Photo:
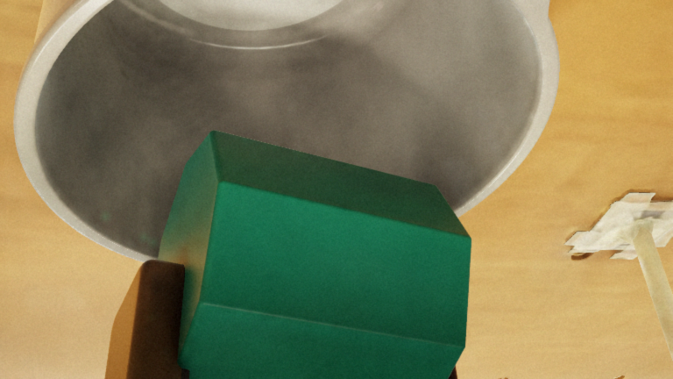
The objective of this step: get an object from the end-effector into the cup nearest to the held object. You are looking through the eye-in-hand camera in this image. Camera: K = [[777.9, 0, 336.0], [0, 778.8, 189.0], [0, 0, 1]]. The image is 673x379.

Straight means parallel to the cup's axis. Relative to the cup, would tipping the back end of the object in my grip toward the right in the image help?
Yes
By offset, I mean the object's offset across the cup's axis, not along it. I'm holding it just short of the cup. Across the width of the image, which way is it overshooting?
To the right.
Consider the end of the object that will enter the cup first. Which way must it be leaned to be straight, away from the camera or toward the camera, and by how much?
Away from the camera, 15.1°
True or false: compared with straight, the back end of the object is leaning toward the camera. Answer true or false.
false
